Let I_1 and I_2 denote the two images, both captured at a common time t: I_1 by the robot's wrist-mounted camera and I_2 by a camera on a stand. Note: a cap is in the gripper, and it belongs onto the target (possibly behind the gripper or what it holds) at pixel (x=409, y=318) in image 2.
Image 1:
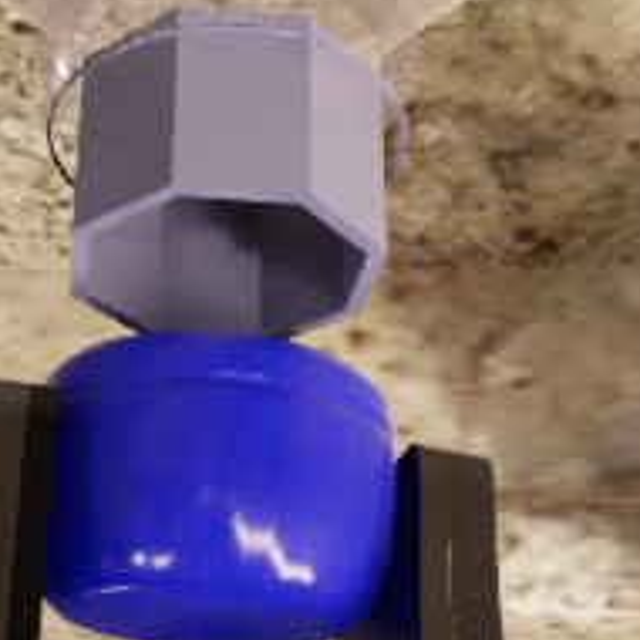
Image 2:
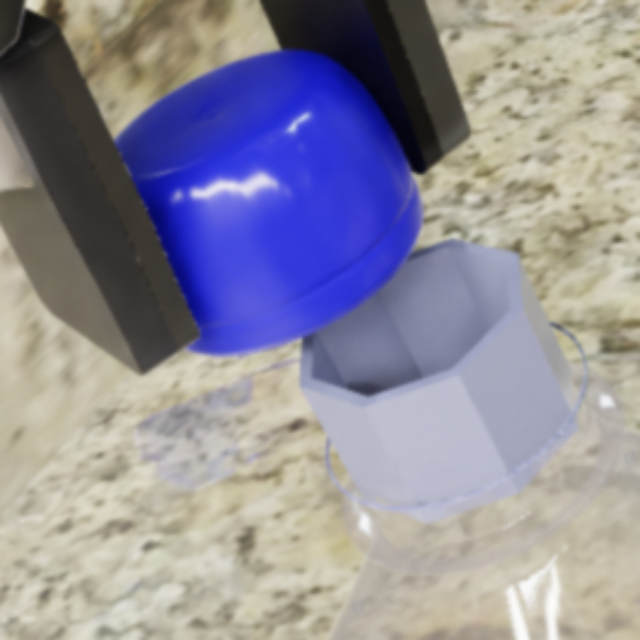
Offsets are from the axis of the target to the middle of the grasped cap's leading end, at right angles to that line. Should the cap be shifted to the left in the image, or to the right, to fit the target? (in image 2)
It should be shifted to the right.

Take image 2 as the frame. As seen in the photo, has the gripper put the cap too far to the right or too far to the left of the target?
It has put it too far to the left.

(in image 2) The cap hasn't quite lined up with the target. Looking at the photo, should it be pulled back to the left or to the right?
It should be pulled back to the right.

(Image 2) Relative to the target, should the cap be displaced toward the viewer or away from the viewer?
Toward the viewer

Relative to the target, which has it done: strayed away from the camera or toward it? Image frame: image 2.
away

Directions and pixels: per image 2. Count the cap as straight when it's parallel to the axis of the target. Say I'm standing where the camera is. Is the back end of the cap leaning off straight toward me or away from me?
Away

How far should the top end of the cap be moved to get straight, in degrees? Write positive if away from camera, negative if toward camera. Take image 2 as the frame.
-4°
